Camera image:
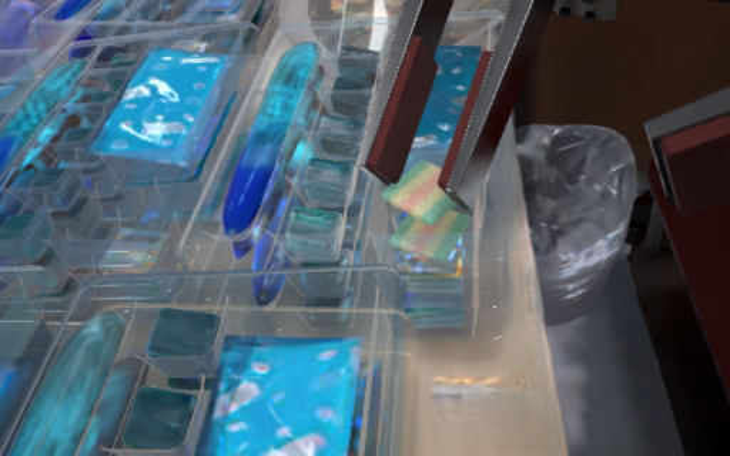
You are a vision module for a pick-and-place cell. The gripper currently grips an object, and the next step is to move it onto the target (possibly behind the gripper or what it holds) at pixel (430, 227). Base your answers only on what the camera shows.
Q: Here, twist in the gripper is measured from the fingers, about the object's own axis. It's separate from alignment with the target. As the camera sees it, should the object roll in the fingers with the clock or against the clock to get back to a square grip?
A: against the clock
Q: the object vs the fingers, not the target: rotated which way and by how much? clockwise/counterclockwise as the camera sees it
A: clockwise, 15°
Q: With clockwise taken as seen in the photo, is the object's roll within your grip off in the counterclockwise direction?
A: No
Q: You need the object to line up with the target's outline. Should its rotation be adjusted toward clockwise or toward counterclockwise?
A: It should be adjusted toward counterclockwise.
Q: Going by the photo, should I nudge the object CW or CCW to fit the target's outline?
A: Nudge it 13° CCW.
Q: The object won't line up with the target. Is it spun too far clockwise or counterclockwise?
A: It's spun 13° too far clockwise.
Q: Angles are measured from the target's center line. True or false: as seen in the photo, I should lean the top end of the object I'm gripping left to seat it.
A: True
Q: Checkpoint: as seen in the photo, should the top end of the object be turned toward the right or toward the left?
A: left
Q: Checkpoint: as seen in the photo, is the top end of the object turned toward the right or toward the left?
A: right
